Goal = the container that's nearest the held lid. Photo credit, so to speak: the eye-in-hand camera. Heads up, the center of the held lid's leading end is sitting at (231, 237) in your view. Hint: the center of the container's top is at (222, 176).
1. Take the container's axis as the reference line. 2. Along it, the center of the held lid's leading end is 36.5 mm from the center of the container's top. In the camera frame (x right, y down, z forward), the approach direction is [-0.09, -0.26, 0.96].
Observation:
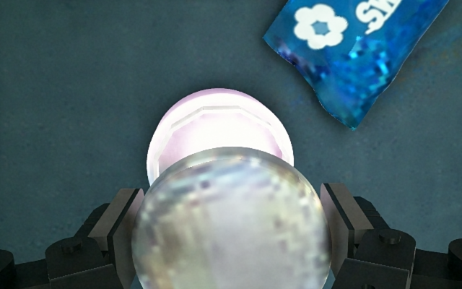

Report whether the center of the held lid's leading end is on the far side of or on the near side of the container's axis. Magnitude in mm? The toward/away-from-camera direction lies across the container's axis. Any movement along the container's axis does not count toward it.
far side, 7 mm
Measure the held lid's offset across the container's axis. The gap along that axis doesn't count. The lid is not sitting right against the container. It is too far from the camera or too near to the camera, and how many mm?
Too far from the camera, by 7 mm.
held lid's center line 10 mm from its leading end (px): (231, 254)
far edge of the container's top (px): (235, 238)
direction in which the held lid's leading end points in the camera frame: [0.00, -0.29, 0.96]
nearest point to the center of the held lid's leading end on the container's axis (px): (231, 215)
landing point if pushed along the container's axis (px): (223, 195)
